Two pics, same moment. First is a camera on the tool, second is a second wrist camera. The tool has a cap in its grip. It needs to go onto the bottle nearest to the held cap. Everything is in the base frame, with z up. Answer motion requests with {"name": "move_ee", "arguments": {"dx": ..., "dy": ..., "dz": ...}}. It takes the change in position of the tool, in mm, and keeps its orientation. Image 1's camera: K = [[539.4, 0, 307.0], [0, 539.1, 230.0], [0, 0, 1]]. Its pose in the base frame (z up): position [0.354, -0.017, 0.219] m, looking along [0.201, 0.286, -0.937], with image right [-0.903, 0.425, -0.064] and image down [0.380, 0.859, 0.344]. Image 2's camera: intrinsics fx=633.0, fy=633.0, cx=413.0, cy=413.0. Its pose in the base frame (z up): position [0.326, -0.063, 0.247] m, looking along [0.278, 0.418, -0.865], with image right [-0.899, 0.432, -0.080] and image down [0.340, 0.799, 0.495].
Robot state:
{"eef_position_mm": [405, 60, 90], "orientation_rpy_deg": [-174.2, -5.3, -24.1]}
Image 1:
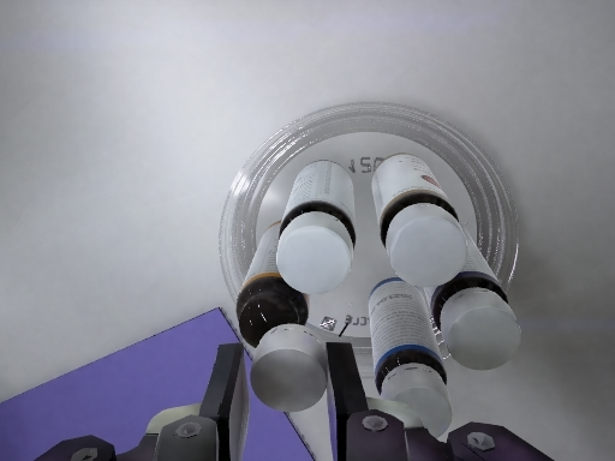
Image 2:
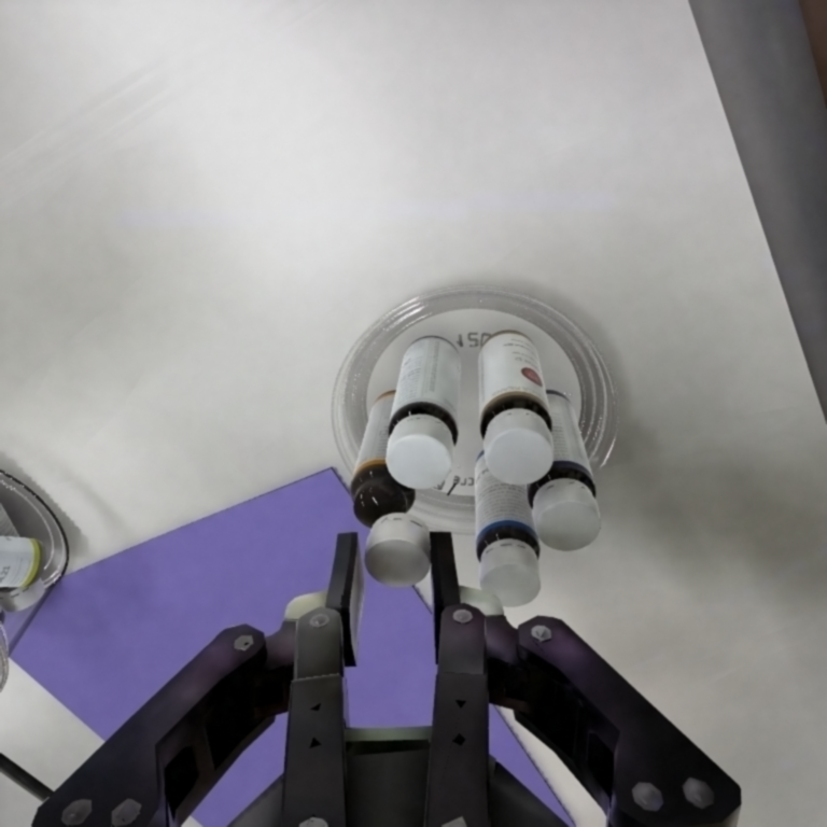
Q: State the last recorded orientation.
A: [-174.2, -5.3, -24.1]
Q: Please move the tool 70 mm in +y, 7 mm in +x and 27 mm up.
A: {"name": "move_ee", "arguments": {"dx": 7, "dy": 70, "dz": 27}}
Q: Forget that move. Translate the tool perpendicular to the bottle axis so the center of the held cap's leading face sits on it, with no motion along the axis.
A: {"name": "move_ee", "arguments": {"dx": 6, "dy": -7, "dz": 0}}
